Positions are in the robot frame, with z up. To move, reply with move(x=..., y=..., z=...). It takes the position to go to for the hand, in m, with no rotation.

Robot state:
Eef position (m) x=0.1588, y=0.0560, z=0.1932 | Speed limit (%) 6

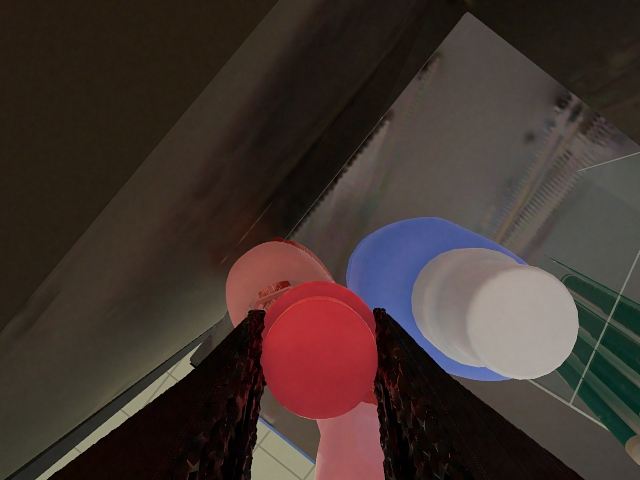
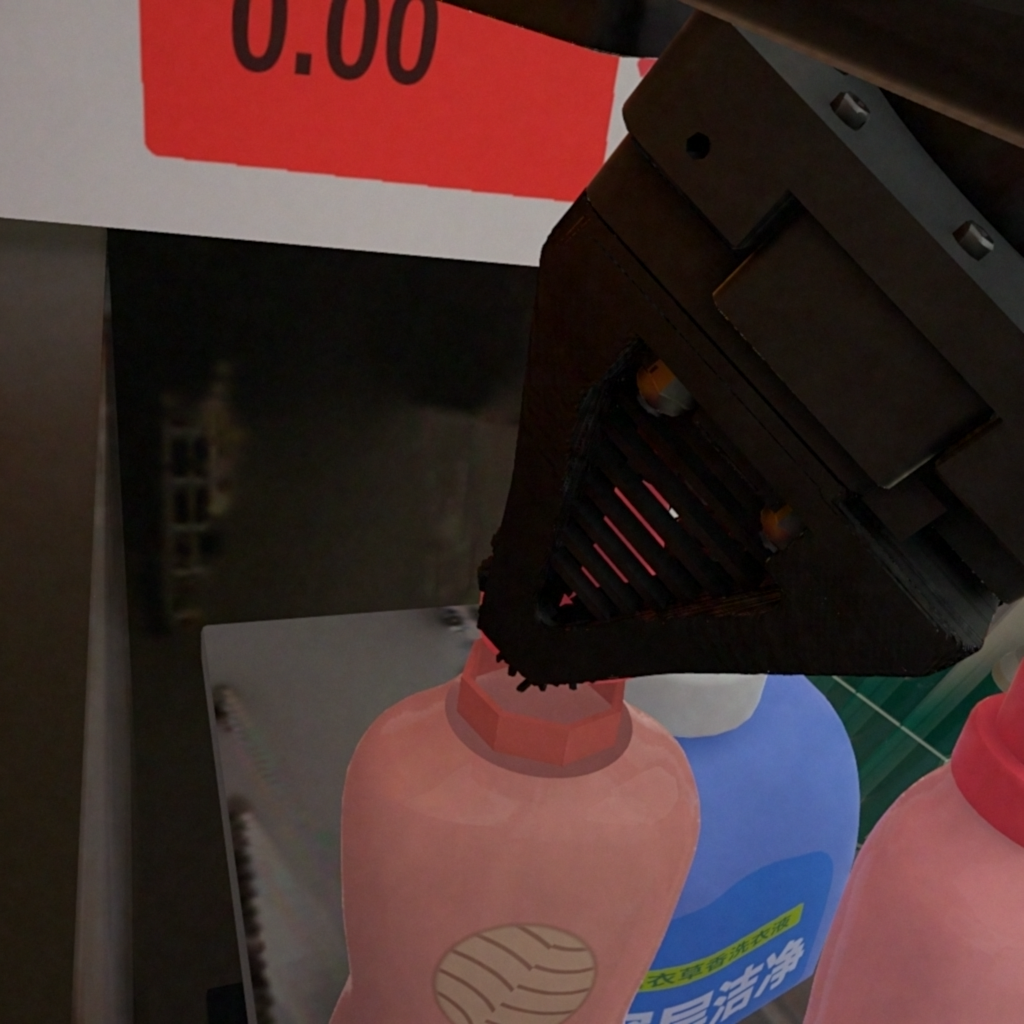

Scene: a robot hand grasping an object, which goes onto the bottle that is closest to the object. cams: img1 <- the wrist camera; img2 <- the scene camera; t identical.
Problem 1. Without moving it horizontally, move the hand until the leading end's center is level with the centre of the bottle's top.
move(x=0.1588, y=0.0560, z=0.1884)
